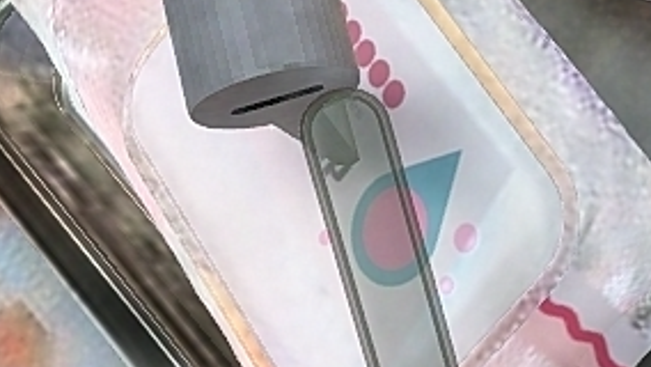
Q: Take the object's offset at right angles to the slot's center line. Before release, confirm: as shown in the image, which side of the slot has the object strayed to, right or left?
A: Right
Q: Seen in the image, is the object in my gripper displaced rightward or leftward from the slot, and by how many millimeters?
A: Rightward, 6.8 mm
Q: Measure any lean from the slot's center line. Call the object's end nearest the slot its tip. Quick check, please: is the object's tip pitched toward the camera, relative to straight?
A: Yes
